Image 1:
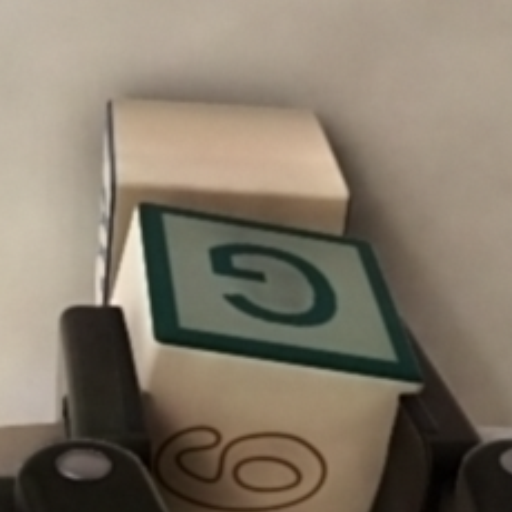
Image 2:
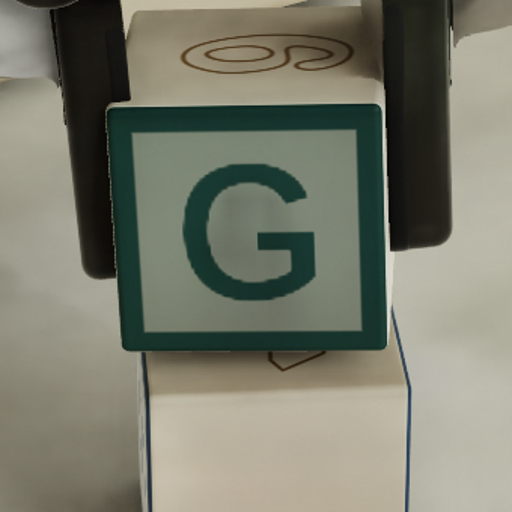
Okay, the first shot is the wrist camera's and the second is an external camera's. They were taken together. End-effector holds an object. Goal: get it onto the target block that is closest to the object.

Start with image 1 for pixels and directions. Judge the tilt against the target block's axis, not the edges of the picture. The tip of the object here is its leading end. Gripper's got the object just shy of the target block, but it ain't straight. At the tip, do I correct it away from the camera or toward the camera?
Away
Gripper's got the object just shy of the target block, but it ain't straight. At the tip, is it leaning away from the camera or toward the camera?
Toward
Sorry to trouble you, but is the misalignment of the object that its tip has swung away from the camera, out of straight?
No
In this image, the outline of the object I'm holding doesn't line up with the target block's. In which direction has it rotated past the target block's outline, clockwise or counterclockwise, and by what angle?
Clockwise, 8°.
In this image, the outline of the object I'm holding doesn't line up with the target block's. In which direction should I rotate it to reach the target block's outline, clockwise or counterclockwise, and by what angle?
Counterclockwise, 8°.
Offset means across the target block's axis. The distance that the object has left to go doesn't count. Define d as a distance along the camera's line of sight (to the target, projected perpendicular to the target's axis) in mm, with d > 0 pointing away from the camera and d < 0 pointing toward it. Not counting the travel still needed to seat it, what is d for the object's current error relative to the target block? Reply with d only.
2.0
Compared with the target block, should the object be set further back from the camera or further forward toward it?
Further forward
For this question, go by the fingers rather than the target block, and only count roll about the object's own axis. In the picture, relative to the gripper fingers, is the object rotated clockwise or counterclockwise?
It's rotated clockwise.
